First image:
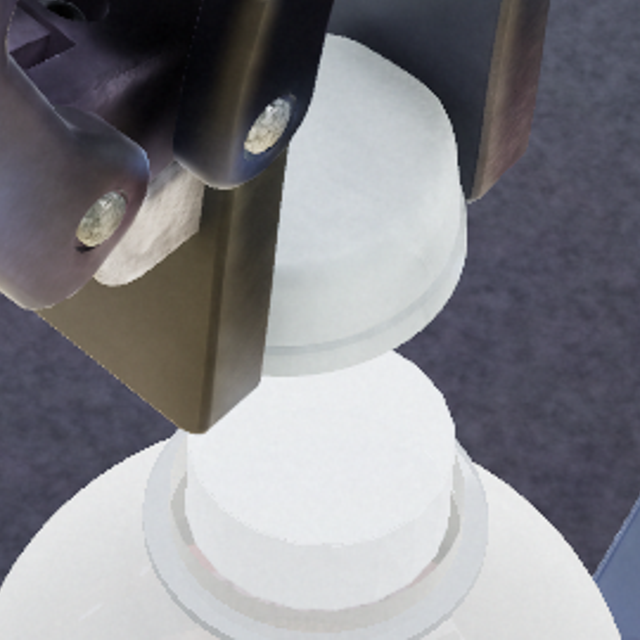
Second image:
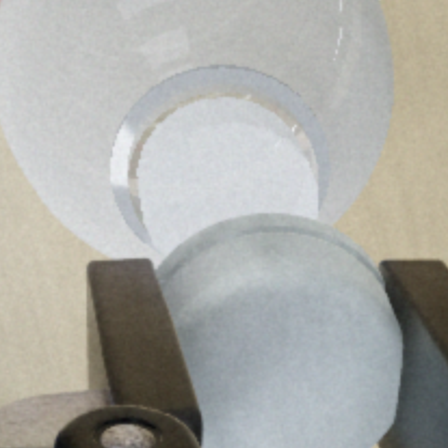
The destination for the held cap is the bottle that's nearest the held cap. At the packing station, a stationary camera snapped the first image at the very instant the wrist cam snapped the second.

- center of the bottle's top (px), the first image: [321, 436]
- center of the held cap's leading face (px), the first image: [290, 244]
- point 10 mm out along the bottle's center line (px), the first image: [326, 361]
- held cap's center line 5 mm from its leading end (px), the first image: [287, 202]
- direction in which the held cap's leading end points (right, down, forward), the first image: [0.07, 0.70, 0.71]
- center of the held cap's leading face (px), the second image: [263, 321]
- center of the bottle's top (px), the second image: [230, 205]
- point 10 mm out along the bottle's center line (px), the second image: [241, 240]
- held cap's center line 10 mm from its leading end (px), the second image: [279, 376]
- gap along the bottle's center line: 22.6 mm
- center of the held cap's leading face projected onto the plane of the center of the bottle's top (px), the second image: [236, 232]
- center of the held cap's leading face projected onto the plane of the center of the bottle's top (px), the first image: [280, 417]

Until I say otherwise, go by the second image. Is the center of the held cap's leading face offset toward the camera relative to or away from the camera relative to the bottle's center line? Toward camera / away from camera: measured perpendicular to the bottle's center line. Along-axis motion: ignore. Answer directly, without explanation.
away

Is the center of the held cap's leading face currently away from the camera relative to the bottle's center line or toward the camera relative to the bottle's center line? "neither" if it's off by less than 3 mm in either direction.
away

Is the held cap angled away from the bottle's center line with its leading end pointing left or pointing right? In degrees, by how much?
0 deg

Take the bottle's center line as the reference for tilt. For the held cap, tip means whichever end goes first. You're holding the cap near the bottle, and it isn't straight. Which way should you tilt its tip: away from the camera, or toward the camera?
away

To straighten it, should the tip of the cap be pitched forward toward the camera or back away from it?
The tip should be pitched back away from the camera.
